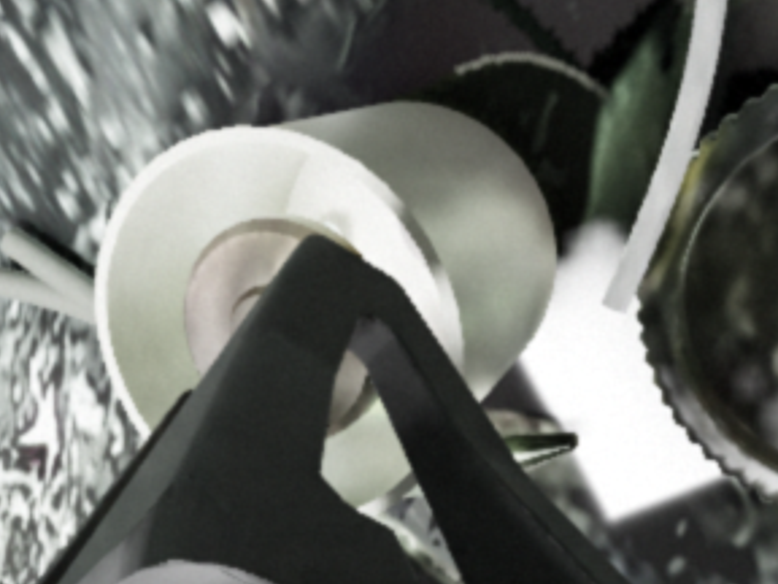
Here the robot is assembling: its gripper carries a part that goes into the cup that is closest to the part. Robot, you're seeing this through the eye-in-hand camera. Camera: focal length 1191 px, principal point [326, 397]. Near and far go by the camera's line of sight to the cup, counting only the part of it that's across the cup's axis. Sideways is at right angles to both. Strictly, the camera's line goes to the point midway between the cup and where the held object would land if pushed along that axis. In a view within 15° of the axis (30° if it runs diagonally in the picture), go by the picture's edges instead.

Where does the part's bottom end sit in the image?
[294, 325]
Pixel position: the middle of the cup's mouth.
[266, 338]
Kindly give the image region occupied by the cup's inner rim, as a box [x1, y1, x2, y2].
[106, 141, 449, 516]
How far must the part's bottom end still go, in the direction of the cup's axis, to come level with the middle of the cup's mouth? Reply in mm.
5.1 mm
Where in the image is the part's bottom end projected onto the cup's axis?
[248, 349]
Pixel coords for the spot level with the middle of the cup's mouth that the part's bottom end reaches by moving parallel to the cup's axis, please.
[311, 315]
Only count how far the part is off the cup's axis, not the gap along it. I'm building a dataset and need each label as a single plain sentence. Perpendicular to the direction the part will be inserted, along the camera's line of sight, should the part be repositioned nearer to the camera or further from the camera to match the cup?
It should be repositioned further from the camera.
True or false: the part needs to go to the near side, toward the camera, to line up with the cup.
False
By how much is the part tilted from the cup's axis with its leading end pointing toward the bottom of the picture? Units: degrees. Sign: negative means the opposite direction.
+2
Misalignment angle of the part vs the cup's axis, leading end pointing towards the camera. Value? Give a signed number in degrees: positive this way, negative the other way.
+1
